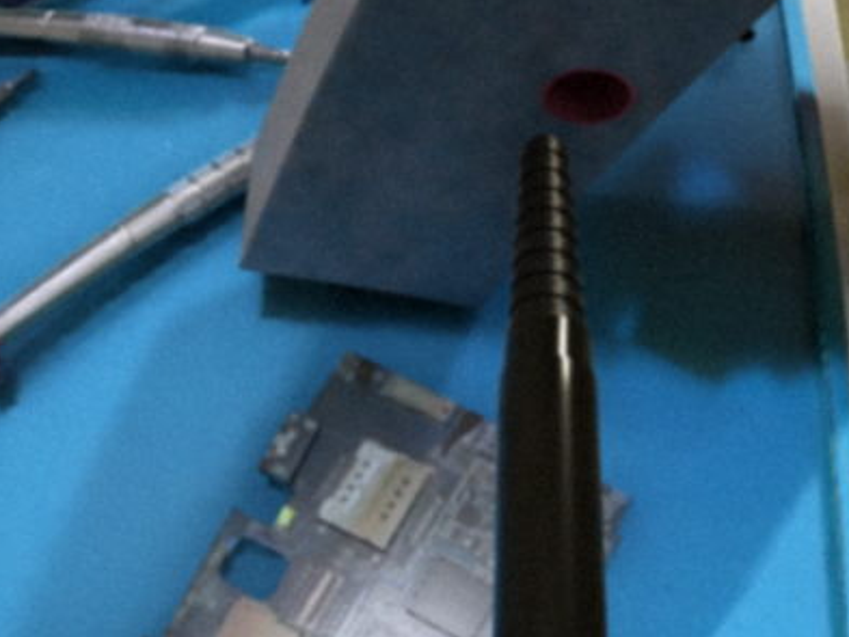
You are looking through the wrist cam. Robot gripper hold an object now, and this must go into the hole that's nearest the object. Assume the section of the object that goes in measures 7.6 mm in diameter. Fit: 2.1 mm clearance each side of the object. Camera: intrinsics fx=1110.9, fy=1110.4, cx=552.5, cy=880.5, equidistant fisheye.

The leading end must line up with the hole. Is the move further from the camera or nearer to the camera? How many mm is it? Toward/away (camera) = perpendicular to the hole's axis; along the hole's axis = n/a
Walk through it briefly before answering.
Leading end at (544, 146), hole at (587, 97)
Gap along the axis ≈ 6.4 mm
Pushed straight in, it lands at (544, 113)
Its miss has a component of 15.7 px further from the camera
Scale that way ≈ 4.26 px/mm
Offset = 15.7 / 4.26 = 3.7 mm
Answer: Nearer, 3.7 mm
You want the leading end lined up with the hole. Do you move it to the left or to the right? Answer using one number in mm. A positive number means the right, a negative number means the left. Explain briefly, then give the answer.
Leading end at (544, 146), hole at (587, 97)
Gap along the axis ≈ 6.4 mm
Pushed straight in, it lands at (544, 113)
Its miss has a component of 43.6 px to the left
Scale that way ≈ 7.17 px/mm
Offset = 43.6 / 7.17 = 6.1 mm
Answer: 6.1
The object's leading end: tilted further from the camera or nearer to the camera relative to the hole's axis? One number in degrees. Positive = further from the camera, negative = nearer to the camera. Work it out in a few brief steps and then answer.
Leading end at (544, 146)
50 mm back along its center line: (547, 433)
If it were straight, that would be at (545, 461)
The difference has a component of 23.5 px nearer to the camera
At about 3.11 px/mm, that's 23.5 / 3.11 = 7.6 mm
Its back end leans asin(7.6 / 50) = 9° that way, so its leading end points further from the camera
Answer: 9
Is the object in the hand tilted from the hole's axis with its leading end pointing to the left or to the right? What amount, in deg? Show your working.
Leading end at (544, 146)
50 mm back along its center line: (547, 433)
If it were straight, that would be at (545, 461)
The difference has a component of 3.9 px to the right
At about 8.31 px/mm, that's 3.9 / 8.31 = 0.5 mm
Its back end leans asin(0.5 / 50) = 1° that way, so its leading end points to the left
Answer: Left, 1°
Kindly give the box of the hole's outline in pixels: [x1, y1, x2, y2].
[545, 70, 630, 122]
